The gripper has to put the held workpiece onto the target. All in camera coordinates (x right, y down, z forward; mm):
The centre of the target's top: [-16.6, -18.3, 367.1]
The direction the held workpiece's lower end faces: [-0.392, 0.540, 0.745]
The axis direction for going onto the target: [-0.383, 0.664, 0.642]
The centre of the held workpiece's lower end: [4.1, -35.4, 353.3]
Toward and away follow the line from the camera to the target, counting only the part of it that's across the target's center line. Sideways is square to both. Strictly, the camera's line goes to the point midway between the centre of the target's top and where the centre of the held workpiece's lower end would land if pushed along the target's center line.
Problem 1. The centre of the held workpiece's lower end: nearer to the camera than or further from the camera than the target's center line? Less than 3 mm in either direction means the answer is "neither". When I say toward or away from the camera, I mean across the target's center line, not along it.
Further

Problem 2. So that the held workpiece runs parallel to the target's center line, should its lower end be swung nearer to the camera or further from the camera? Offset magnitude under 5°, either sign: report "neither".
Nearer

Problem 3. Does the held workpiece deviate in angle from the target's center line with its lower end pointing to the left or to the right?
Left

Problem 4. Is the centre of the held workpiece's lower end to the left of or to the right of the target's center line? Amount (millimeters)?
Right, 9.8 mm
